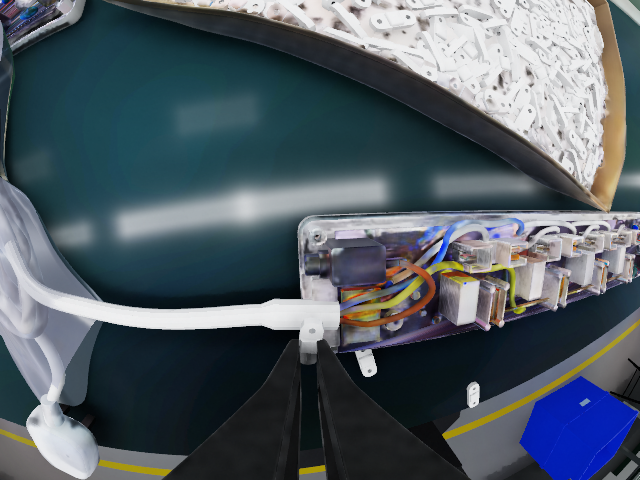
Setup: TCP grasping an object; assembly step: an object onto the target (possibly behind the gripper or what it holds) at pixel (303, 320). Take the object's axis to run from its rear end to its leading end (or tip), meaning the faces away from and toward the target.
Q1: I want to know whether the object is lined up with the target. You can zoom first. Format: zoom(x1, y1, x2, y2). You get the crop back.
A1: zoom(220, 280, 370, 430)
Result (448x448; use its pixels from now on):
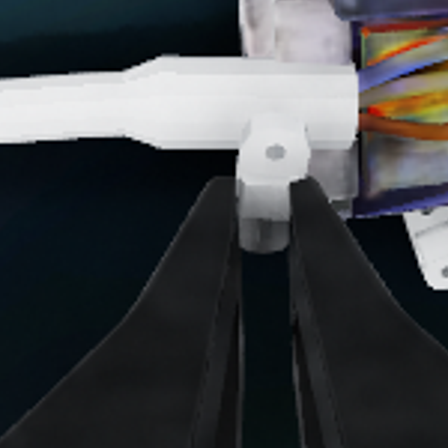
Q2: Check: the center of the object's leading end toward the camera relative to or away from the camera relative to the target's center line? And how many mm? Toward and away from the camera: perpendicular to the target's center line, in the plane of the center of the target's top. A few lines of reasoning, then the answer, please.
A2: Leading end at [267, 178], target at [249, 120]
Gap along the axis ≈ 5.2 mm
Pushed straight on, it lands at [263, 159]
Its miss has a component of 40.3 px away from the camera
Scale that way ≈ 7.13 px/mm
Offset = 40.3 / 7.13 = 5.7 mm
Answer: away, 5.7 mm
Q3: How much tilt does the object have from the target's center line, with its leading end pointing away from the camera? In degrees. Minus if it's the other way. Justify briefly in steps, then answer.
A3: Leading end at [267, 178]
10 mm back along its center line: [269, 238]
If it were straight, that would be at [276, 218]
The difference has a component of 19.8 px away from the camera
At about 7.5 px/mm, that's 19.8 / 7.5 = 2.6 mm
Its rear end leans asin(2.6 / 10) = 15° that way, so its leading end points toward the camera
Answer: -15
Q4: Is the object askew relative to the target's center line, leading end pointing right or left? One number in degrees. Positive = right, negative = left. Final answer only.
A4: +7
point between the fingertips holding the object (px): [263, 212]
